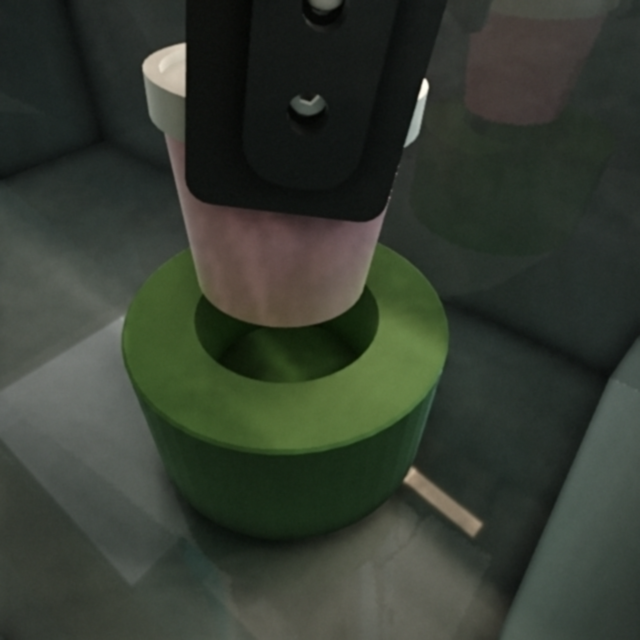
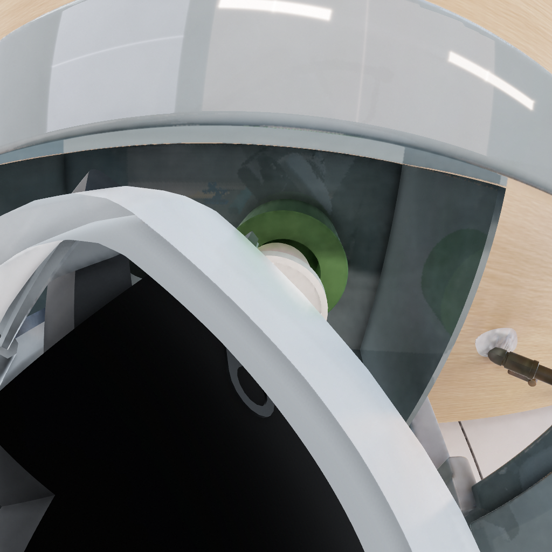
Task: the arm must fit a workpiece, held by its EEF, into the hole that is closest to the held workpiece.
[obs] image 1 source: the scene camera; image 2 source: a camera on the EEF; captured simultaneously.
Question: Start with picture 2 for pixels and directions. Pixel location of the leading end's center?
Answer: (276, 276)

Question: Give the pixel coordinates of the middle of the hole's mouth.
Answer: (283, 274)

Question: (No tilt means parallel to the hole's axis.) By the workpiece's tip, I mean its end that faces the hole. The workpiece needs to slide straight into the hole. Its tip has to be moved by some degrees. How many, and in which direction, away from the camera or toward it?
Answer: 4.7 degrees, toward the camera.

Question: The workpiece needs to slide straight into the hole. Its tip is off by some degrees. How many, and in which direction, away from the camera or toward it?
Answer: 4.7 degrees, away from the camera.

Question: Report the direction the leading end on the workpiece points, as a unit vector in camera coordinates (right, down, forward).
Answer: [0.08, -0.34, 0.94]

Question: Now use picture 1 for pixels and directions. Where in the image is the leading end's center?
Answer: (282, 272)

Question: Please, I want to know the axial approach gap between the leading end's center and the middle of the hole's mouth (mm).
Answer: 9.5 mm

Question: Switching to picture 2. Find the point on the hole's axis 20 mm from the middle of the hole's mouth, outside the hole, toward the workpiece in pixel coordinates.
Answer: (281, 288)

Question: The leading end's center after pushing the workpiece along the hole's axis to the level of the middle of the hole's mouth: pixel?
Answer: (277, 270)

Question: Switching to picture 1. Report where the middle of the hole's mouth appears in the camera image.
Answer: (287, 310)

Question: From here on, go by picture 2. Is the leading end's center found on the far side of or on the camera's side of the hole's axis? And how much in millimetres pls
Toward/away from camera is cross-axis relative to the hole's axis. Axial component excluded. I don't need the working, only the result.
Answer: camera's side, 2.6 mm

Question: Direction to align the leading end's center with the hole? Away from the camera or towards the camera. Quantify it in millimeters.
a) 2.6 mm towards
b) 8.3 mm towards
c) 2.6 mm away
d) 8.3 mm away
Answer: c

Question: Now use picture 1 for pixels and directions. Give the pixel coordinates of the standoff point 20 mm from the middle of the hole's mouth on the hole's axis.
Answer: (285, 251)

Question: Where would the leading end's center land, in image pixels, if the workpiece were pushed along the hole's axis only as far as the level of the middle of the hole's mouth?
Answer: (283, 299)
